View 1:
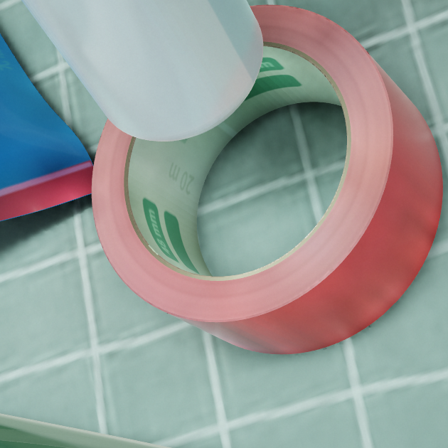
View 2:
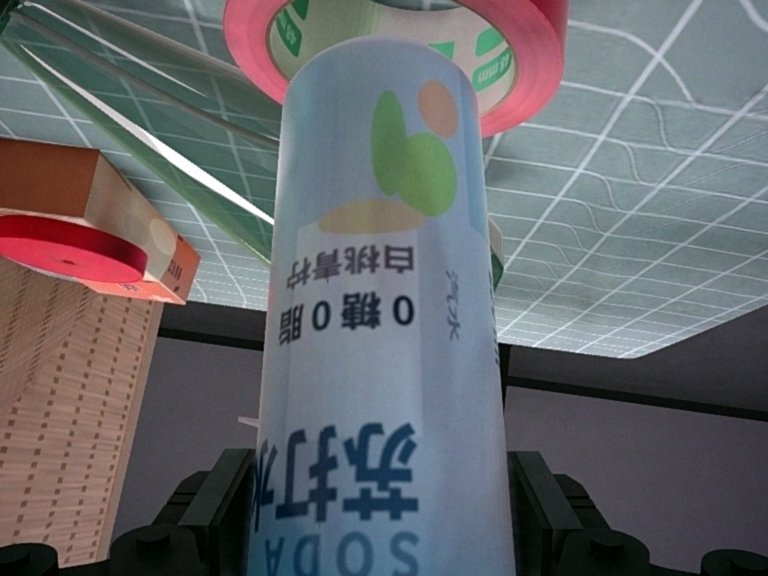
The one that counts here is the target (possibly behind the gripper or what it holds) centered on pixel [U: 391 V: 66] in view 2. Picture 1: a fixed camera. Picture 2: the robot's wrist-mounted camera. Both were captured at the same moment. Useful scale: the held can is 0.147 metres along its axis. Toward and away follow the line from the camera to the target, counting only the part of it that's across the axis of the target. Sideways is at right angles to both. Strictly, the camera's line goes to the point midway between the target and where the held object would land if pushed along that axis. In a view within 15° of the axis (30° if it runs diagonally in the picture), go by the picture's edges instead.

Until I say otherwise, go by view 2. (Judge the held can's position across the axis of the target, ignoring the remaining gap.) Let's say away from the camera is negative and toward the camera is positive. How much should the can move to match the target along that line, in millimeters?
-18.6 mm

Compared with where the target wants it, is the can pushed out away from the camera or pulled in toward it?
Pulled in

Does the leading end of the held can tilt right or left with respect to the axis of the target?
Left

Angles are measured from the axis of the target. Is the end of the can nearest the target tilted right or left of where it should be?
left
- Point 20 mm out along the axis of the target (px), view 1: (201, 135)
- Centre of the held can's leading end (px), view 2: (380, 93)

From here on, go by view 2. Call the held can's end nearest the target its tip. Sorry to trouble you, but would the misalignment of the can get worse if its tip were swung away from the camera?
Yes

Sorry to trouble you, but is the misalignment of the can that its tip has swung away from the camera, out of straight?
Yes
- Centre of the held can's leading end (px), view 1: (189, 81)
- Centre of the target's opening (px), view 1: (232, 158)
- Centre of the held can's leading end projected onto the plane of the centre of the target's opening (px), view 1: (219, 106)
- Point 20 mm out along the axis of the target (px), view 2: (381, 126)
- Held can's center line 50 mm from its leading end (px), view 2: (380, 256)
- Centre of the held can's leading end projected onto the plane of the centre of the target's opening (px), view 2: (391, 29)
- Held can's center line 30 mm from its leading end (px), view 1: (148, 16)
